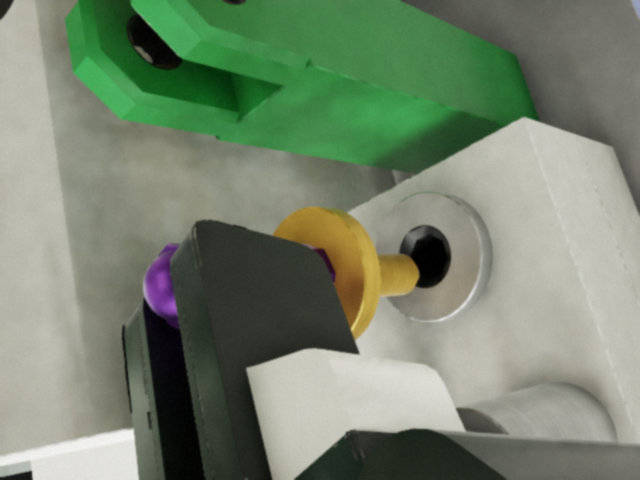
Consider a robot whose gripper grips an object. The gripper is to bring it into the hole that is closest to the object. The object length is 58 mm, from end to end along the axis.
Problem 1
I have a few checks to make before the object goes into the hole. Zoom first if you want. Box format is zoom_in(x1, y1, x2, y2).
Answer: zoom_in(260, 180, 470, 390)
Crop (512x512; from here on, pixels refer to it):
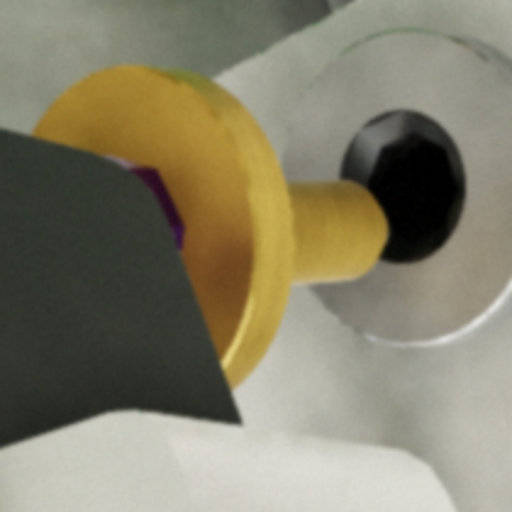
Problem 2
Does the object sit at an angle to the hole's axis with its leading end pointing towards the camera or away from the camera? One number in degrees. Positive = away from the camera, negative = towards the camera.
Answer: 1
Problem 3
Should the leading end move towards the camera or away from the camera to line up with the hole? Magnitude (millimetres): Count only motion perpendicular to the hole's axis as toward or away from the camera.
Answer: 1.1 mm towards
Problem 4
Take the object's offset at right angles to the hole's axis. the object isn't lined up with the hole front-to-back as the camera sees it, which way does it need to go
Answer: forward, toward the camera
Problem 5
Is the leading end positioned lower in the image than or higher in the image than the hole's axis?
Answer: Lower
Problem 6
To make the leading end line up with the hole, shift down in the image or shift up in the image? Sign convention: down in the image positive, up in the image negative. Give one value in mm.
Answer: -3.4
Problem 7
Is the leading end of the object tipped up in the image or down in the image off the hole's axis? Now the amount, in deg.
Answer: 1° up
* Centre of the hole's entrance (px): (400, 186)
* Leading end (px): (364, 228)
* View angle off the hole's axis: 36°
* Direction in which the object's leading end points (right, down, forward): [0.69, 0.01, 0.72]
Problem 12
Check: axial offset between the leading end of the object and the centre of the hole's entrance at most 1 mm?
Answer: No
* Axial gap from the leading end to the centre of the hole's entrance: 3.4 mm
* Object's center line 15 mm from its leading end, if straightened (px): (242, 229)
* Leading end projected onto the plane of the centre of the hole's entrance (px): (389, 228)
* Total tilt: 2°
